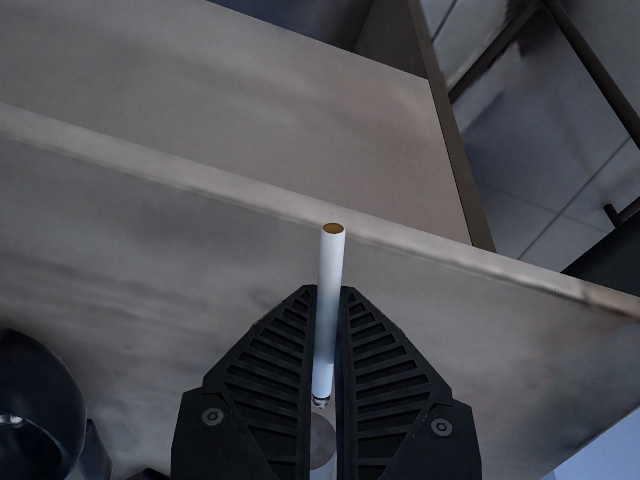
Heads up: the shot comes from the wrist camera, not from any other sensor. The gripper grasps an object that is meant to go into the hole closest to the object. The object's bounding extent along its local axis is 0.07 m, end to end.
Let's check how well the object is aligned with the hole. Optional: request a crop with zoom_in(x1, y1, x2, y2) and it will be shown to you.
zoom_in(250, 330, 400, 480)
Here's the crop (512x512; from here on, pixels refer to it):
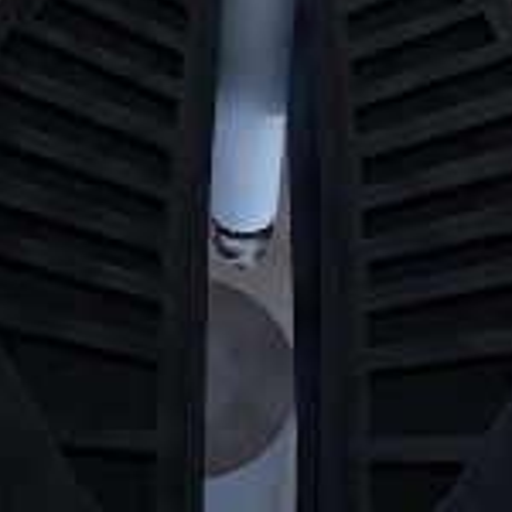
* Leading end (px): [239, 256]
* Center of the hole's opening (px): [188, 374]
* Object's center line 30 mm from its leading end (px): [256, 30]
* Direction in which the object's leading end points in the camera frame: [-0.05, 0.83, 0.55]
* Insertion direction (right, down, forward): [-0.06, 0.75, 0.66]
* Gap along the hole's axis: 23 mm
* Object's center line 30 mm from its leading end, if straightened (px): [259, 67]
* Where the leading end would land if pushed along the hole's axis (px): [226, 375]
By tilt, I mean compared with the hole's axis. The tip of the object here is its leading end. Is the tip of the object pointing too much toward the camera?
Yes
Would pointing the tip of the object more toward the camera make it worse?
Yes
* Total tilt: 8 degrees
